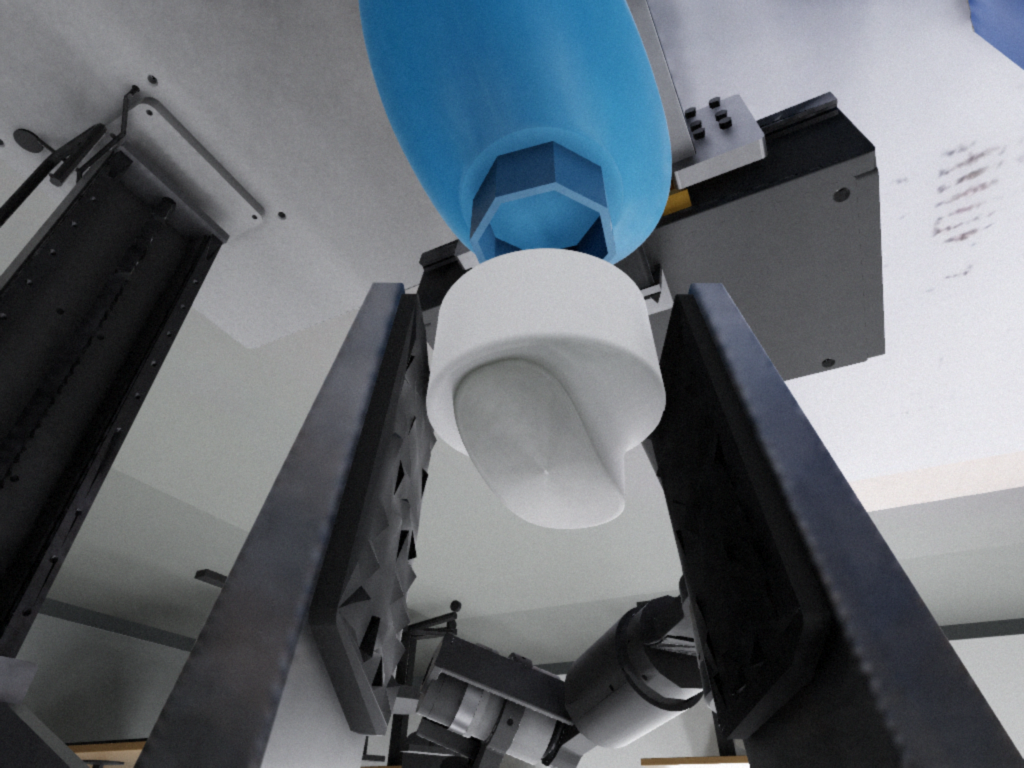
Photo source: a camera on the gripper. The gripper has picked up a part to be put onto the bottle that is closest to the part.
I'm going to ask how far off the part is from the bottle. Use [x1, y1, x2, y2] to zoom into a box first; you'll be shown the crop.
[370, 40, 880, 550]
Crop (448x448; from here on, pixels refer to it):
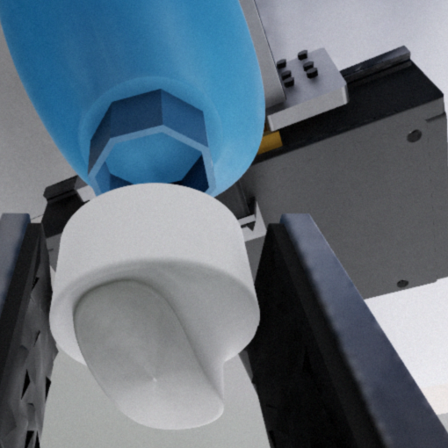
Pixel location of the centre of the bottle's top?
(152, 182)
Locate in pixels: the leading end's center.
(151, 253)
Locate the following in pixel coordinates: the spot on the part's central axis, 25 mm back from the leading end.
(155, 384)
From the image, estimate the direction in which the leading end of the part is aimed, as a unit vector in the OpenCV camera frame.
[0.01, -0.81, 0.59]
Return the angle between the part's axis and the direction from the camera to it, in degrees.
49 degrees
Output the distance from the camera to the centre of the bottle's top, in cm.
10.6 cm
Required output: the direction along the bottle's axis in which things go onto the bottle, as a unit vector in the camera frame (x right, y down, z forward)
[0.01, -0.79, 0.61]
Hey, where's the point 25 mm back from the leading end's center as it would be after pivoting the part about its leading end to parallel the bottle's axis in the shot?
(155, 382)
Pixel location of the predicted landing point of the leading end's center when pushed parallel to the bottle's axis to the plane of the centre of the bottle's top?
(148, 170)
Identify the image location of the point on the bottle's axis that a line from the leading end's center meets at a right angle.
(155, 265)
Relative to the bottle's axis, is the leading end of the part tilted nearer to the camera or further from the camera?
Nearer
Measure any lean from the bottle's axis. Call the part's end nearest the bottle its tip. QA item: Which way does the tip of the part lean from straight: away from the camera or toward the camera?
The tip leans 2° toward the camera.
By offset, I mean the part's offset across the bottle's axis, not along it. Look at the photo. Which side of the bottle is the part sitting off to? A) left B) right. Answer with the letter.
A
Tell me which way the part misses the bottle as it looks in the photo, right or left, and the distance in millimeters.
Left, 0.7 millimeters
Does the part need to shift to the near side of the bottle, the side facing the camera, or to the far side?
far
